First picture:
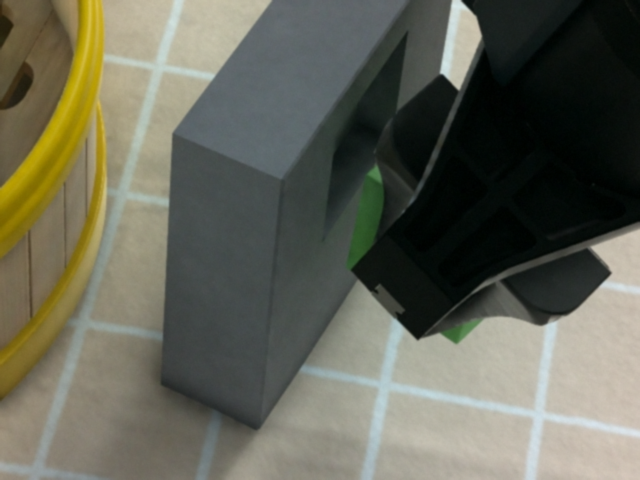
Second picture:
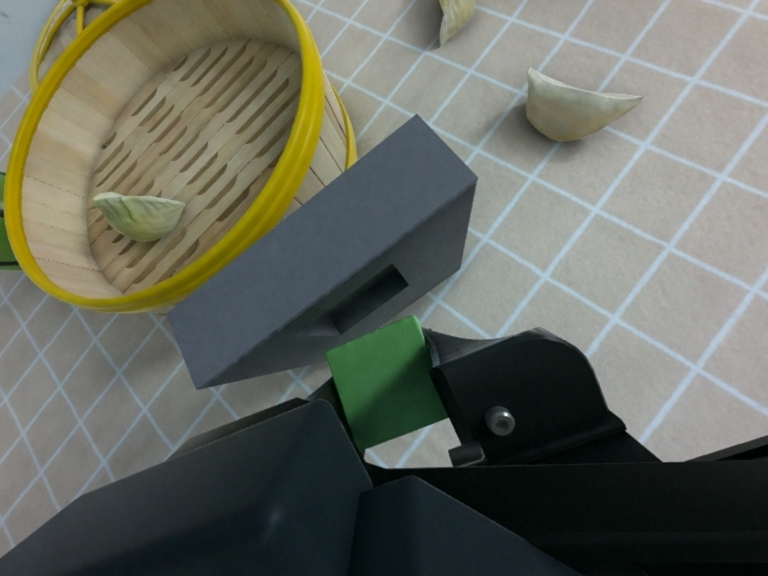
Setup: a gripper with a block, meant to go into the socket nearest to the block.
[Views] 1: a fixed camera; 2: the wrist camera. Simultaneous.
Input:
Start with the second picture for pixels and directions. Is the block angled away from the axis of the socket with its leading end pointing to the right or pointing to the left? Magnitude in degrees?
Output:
Right, 12°

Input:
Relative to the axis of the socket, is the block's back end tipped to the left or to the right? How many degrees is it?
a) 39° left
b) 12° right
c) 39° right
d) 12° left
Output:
d

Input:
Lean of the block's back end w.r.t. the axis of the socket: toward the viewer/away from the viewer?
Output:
Away

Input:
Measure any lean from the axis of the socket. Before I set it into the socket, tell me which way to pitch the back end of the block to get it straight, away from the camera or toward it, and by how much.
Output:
Toward the camera by 4°

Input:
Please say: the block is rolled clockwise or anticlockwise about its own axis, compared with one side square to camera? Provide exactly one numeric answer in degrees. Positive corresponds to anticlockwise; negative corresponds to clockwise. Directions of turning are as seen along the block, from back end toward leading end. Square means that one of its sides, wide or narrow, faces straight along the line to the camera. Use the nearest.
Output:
11

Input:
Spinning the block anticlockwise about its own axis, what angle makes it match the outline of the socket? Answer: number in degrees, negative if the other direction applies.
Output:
2

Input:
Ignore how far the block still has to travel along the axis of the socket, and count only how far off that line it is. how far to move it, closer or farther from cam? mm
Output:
closer, 9.0 mm

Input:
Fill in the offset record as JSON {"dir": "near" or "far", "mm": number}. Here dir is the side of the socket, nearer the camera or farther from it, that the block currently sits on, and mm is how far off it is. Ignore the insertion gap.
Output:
{"dir": "far", "mm": 9.0}
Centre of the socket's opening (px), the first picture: (364, 136)
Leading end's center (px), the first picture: (397, 183)
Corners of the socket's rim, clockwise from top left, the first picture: (408, 28), (392, 137), (321, 243), (335, 135)
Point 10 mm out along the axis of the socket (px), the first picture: (402, 152)
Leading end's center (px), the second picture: (377, 333)
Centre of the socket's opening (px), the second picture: (360, 306)
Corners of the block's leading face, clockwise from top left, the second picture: (322, 352), (413, 313), (418, 318), (351, 347)
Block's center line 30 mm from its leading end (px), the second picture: (406, 407)
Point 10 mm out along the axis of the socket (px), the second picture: (374, 328)
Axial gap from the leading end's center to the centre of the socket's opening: 10.7 mm
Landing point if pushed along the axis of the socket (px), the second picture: (363, 311)
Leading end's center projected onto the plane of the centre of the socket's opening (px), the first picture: (357, 166)

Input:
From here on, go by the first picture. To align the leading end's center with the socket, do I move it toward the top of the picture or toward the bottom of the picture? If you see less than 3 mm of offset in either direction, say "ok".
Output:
Up

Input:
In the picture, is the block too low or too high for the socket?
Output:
It's too low in the picture.
